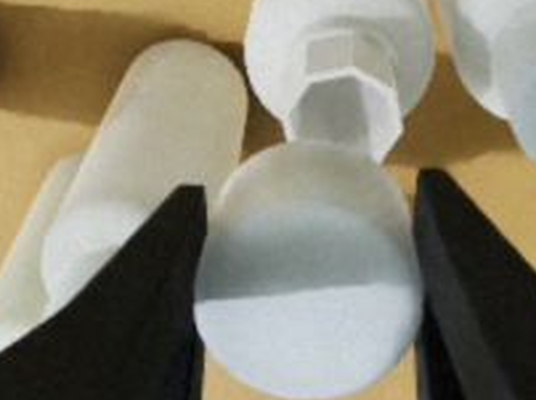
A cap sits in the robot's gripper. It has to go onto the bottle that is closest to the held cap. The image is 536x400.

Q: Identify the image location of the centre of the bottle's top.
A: (341, 122)
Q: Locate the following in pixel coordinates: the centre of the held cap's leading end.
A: (311, 230)
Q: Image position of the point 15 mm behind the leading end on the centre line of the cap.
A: (309, 279)
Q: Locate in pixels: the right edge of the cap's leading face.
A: (410, 229)
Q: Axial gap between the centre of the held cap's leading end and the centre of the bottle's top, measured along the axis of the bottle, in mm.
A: 35.6 mm
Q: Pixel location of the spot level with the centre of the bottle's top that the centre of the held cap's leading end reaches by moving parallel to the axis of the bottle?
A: (315, 112)
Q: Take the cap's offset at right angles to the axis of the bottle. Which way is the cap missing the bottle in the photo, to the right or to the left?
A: It's missing it to the left.
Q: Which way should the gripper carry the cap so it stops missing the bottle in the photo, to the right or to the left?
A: It should carry it to the right.
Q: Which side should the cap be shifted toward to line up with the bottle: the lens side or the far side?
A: the far side
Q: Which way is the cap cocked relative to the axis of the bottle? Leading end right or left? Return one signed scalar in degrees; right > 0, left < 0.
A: -0.2
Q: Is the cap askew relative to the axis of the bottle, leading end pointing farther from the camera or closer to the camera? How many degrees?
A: 10.2 degrees farther
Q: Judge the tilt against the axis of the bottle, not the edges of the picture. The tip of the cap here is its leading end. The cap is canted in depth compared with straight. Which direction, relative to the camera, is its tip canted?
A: Away from the camera
